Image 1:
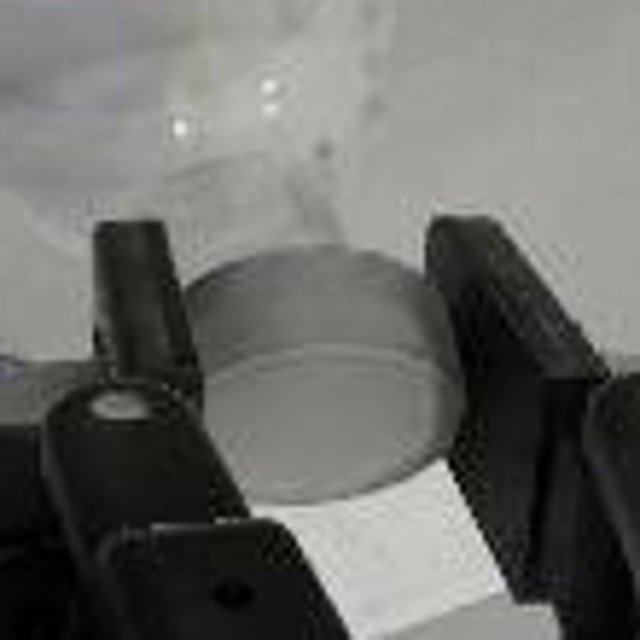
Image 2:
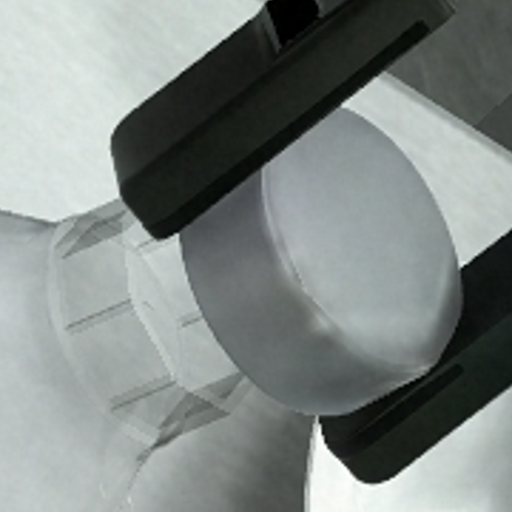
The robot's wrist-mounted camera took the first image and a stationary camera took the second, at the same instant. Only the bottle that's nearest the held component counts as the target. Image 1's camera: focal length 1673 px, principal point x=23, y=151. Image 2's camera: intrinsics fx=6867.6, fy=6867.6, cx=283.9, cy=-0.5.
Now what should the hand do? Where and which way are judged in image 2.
Tilt the held component's rear end 4° toward the bottom of the picture and 8° further from the camera, pivoting on its leading end. Move the held component 1.9 mm toward the top of the picture and 4.0 mm nearer to the camera. Then guide it straight on.
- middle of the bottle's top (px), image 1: x=244, y=299
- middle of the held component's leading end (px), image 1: x=297, y=330
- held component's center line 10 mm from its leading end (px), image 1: x=310, y=416
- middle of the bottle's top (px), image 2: x=191, y=298
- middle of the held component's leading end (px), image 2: x=277, y=282
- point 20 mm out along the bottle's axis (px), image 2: x=358, y=226
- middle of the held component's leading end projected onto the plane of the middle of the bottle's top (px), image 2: x=216, y=308
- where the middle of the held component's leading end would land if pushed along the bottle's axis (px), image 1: x=278, y=276
